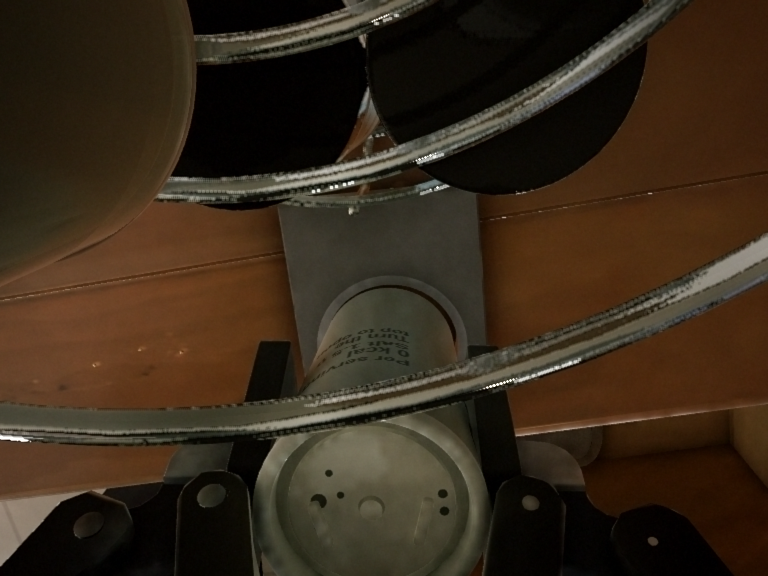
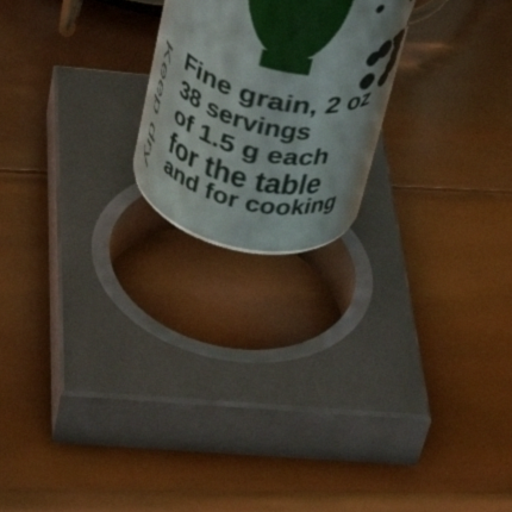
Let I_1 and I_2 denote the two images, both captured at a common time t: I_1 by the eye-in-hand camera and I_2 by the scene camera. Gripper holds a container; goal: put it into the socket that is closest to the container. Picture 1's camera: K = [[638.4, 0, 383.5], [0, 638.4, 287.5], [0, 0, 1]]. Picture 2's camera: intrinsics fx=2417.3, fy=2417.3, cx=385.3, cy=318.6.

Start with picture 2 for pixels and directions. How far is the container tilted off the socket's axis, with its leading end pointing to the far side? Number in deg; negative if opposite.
-6

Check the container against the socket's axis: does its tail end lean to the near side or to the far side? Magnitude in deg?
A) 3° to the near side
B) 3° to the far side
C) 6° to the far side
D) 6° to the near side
C

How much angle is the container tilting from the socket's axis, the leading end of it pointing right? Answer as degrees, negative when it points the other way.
0

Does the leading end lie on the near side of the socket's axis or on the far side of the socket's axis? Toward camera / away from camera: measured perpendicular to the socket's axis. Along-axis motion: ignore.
far side
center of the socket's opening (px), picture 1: (391, 347)
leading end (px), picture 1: (389, 349)
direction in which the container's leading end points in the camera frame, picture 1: [0.04, -0.21, 0.98]
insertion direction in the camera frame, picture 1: [0.05, -0.30, 0.95]
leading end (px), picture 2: (245, 187)
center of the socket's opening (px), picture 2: (233, 261)
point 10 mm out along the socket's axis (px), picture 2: (243, 220)
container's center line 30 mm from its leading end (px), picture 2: (279, 46)
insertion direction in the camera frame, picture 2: [-0.21, 0.71, 0.67]
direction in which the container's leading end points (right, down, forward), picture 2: [-0.23, 0.77, 0.60]
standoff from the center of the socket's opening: 13.5 mm
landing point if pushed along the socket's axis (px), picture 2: (233, 242)
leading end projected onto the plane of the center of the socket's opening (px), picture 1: (391, 333)
